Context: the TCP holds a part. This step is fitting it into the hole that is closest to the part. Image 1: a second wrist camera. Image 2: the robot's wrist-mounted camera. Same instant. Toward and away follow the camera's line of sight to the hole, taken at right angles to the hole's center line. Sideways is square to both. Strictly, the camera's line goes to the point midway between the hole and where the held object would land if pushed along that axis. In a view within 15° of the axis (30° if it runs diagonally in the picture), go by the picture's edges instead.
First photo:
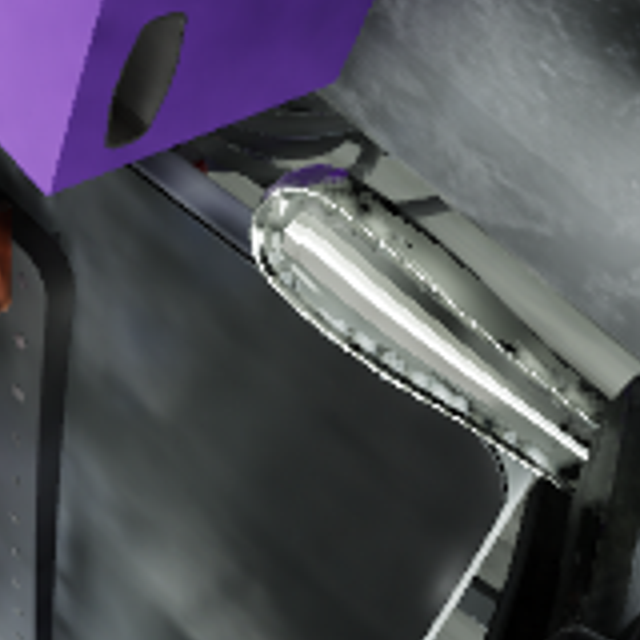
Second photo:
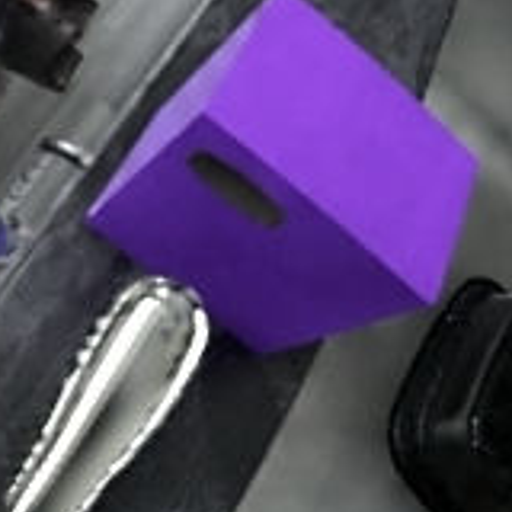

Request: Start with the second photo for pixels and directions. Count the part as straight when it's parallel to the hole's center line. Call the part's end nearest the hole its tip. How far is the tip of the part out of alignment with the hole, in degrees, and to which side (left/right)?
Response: 1.5 degrees, right

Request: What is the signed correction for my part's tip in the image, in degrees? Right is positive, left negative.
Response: -1.5°

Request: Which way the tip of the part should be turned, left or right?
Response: It should be turned to the left.

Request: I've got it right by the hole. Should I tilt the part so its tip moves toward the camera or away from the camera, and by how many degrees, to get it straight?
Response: Tip away from the camera, 4.0°
